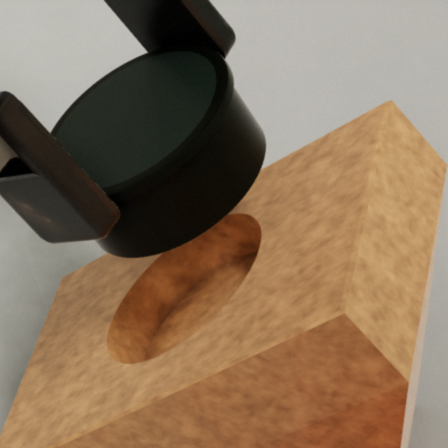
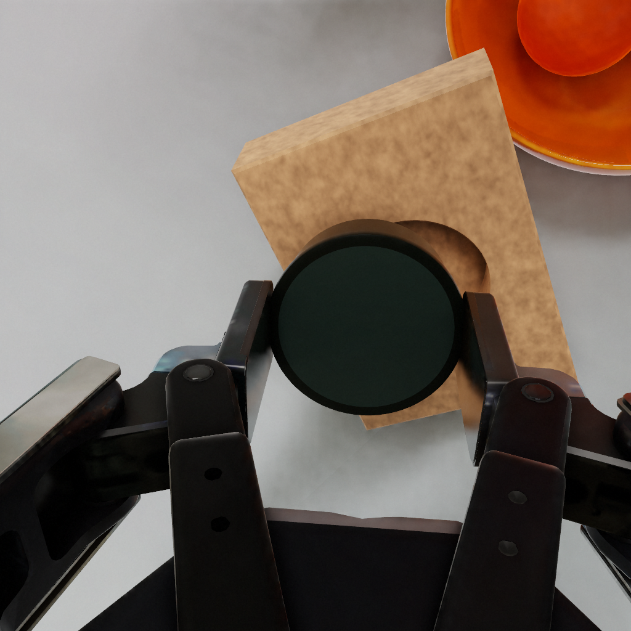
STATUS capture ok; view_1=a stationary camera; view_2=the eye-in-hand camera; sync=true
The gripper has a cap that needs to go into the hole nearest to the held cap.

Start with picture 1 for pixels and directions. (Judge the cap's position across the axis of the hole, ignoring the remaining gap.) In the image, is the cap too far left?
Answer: No
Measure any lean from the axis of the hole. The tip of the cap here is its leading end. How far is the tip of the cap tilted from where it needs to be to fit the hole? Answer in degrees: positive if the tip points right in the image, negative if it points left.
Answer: -6°
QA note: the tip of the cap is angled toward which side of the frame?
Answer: Left
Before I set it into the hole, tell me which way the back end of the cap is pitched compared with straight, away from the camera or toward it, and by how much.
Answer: Toward the camera by 11°
